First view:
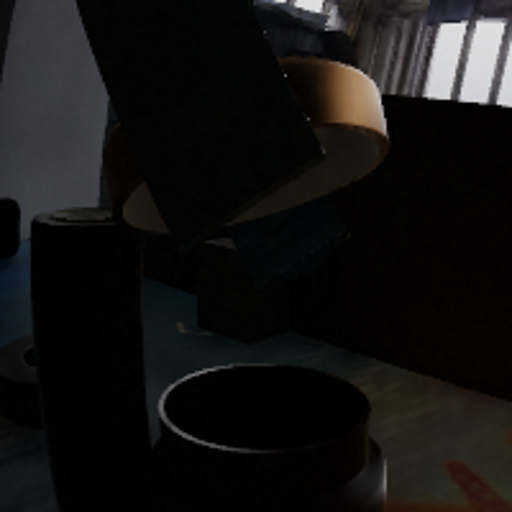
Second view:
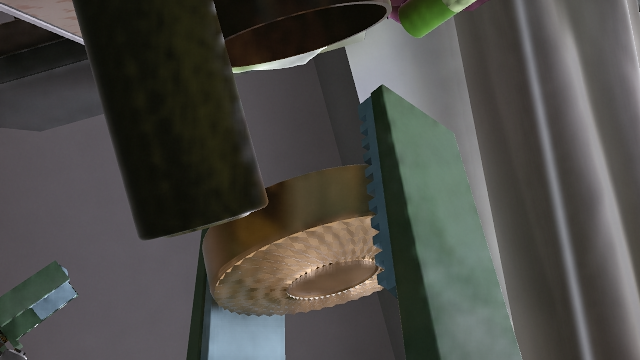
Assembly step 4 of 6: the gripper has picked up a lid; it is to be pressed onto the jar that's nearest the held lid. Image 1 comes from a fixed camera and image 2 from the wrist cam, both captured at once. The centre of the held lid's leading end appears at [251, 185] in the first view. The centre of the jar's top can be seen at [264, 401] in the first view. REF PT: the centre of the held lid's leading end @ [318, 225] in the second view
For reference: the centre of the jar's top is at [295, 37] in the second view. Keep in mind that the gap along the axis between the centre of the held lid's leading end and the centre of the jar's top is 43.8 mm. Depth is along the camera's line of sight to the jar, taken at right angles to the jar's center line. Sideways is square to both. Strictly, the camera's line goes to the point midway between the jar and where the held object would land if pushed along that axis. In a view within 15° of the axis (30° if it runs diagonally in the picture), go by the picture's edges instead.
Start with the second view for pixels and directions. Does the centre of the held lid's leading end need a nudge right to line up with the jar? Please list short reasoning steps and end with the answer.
Leading end at [318, 225], jar at [295, 37]
Gap along the axis ≈ 43.8 mm
Pushed straight on, it lands at [269, 45]
Its miss has a component of 27.8 px left
Scale that way ≈ 4.27 px/mm
Offset = 27.8 / 4.27 = 6.5 mm
Answer: yes

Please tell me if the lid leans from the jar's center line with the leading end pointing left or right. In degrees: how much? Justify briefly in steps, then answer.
Leading end at [318, 225]
10 mm back along its center line: [329, 264]
If it were straight, that would be at [329, 266]
The difference has a component of 0.7 px right
At about 4.3 px/mm, that's 0.7 / 4.3 = 0.2 mm
Its rear end leans asin(0.2 / 10) = 1° that way, so its leading end points left
Answer: 1 degree left

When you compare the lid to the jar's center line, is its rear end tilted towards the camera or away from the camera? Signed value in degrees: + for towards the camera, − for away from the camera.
28

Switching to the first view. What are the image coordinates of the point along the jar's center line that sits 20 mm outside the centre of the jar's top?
[265, 306]

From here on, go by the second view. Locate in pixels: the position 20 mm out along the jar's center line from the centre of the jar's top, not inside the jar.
[318, 120]

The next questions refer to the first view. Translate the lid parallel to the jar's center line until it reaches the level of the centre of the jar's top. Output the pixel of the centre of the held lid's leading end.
[243, 410]
